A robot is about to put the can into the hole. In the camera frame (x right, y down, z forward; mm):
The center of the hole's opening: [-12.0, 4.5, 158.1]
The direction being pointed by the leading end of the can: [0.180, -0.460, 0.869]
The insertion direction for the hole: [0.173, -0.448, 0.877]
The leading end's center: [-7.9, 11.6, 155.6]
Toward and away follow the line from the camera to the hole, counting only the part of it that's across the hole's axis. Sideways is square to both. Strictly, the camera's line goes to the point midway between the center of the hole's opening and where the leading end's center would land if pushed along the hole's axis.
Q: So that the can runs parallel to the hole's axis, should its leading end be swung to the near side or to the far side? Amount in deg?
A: 0.9° to the far side

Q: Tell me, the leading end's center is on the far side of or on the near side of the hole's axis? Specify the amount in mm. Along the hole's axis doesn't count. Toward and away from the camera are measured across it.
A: 2.8 mm to the far side

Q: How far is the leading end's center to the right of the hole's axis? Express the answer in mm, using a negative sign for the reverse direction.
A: 6.6

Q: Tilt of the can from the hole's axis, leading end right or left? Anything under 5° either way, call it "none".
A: none
